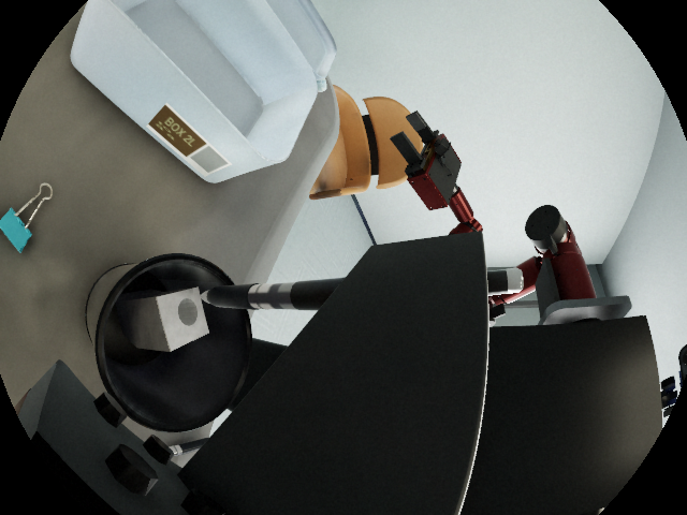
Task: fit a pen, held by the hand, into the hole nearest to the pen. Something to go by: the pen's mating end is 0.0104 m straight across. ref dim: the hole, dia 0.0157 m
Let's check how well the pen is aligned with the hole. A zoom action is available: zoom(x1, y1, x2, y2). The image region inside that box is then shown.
zoom(140, 210, 270, 340)
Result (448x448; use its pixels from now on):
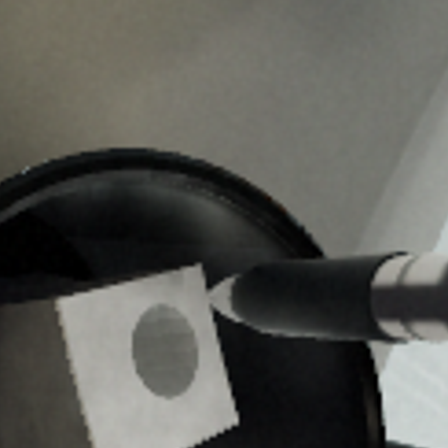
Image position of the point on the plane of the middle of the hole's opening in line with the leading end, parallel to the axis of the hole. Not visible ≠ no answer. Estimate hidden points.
[174, 302]
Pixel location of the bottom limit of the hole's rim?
[173, 398]
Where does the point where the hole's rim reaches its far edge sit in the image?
[198, 347]
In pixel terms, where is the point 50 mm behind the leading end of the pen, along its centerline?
[392, 297]
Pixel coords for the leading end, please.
[214, 297]
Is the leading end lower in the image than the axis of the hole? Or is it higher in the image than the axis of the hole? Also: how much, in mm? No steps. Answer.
Higher, 8 mm
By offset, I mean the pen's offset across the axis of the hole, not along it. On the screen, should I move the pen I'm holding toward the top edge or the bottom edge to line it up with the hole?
bottom
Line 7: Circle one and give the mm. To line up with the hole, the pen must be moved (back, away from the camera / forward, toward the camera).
Forward, toward the camera, 4 mm
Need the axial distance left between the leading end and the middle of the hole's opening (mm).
10 mm
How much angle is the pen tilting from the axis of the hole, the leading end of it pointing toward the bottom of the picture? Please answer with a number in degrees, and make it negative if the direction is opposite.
-4
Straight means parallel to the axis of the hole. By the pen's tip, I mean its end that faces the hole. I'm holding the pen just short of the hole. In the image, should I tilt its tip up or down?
Down
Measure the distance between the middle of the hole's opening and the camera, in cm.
15.4 cm
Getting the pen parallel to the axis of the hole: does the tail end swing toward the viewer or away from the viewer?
Away
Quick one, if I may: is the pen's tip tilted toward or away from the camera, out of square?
Away
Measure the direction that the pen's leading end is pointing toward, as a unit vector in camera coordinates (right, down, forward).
[-0.85, 0.12, 0.52]
